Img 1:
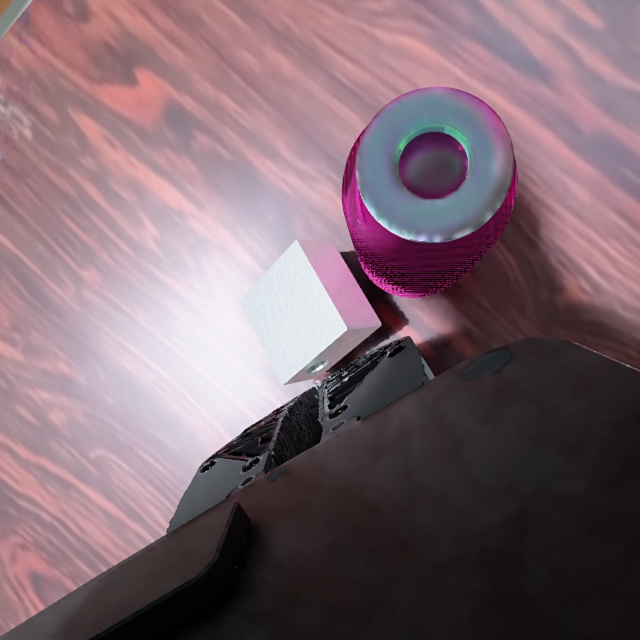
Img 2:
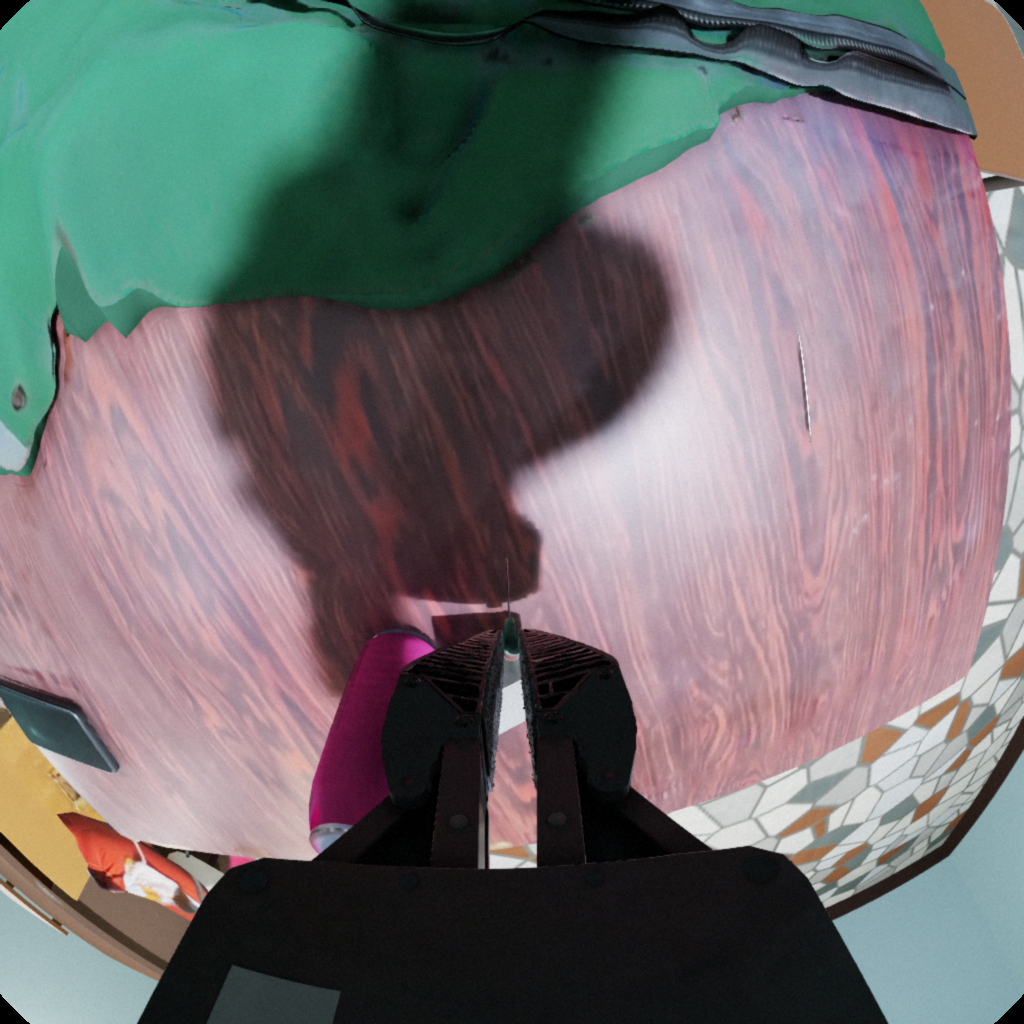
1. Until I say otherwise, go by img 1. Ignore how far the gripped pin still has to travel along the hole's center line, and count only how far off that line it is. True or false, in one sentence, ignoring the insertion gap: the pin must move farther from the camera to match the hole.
False, it must not move farther from the camera.
